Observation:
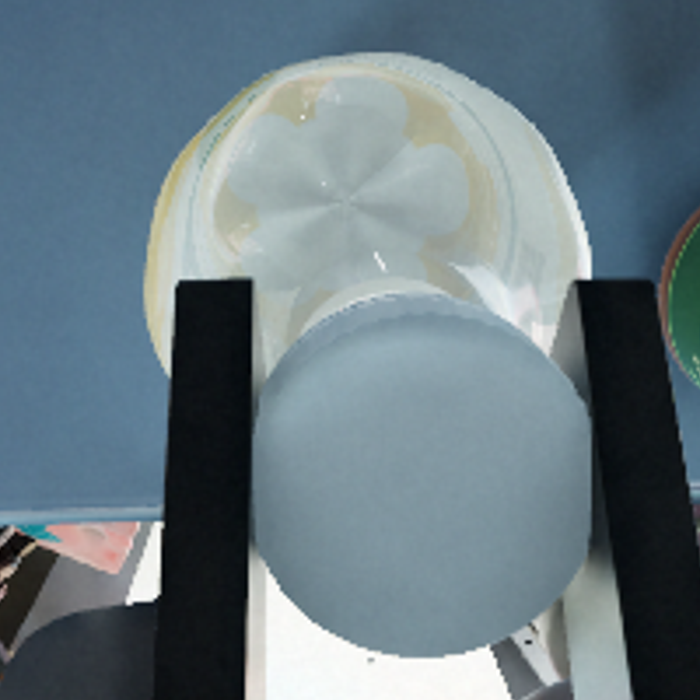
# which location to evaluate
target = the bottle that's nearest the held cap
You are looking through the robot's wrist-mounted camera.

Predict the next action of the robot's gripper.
Swing the held cap's back end 5° farther from the camera, pivoting on its leading end. Move the held cap 3 mm closer to the camera. Then push it straight on.
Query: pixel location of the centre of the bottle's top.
x=399, y=410
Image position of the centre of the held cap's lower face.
x=410, y=452
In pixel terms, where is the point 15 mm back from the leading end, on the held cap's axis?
x=427, y=496
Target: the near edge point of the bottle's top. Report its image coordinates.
x=370, y=284
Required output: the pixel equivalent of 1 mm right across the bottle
10.5
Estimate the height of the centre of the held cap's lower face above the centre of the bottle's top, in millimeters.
5 mm
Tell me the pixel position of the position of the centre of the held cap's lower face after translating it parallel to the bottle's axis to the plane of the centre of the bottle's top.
x=407, y=438
